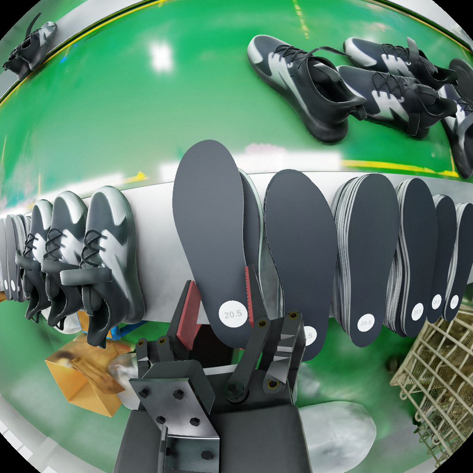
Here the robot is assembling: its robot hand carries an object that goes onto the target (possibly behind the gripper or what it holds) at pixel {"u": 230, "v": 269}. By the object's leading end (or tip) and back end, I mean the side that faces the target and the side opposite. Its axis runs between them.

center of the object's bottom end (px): (212, 244)
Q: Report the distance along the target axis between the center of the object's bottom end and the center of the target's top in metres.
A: Can't tell exactly at this size: probably 0.0140 to 0.0380 m. A closer look would settle it.
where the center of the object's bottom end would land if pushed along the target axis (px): (216, 242)
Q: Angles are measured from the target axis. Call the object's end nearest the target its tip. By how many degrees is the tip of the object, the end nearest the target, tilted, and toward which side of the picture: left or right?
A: 2.2° to the right
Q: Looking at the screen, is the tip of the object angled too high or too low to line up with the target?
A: Too low
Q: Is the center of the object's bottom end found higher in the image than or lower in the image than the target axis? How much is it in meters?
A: higher, 0.0301 m
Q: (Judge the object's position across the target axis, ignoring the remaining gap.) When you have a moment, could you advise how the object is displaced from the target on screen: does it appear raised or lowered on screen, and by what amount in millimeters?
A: Raised, 30.1 mm
